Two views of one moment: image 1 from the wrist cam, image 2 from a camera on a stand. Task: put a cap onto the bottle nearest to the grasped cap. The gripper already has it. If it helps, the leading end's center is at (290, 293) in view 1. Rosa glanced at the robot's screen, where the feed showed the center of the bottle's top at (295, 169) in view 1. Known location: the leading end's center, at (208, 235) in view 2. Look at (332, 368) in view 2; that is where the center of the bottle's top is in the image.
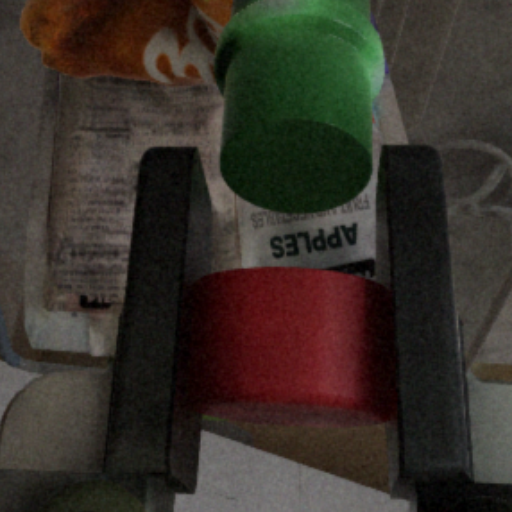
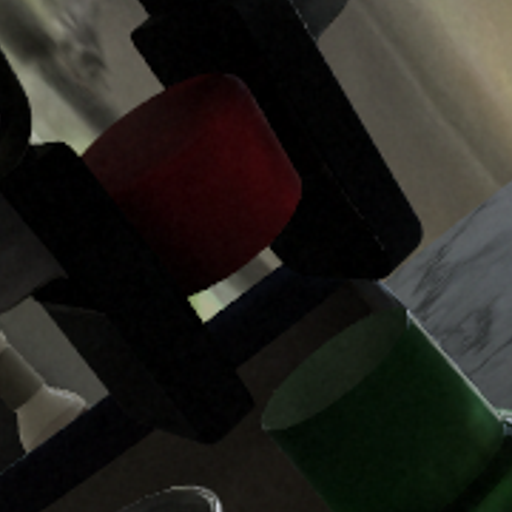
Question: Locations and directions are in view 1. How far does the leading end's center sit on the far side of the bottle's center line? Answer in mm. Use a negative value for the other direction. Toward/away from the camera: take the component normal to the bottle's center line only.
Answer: -2.3
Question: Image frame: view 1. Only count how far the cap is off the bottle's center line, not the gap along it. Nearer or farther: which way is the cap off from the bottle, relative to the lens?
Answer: Nearer
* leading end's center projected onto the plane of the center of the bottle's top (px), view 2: (322, 369)
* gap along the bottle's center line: 20.8 mm
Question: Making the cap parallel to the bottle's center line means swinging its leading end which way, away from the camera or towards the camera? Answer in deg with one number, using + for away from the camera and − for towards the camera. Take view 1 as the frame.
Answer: 17
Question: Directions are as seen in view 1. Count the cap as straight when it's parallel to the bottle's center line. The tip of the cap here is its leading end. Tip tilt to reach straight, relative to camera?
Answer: 17° away from the camera.
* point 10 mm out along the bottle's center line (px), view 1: (293, 229)
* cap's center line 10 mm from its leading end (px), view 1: (287, 379)
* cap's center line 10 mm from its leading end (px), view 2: (162, 166)
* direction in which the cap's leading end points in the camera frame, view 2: [0.57, 0.70, 0.43]
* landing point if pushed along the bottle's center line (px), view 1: (294, 159)
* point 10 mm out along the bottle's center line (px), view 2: (277, 303)
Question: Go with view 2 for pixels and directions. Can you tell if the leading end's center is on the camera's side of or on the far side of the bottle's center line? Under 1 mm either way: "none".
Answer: far side
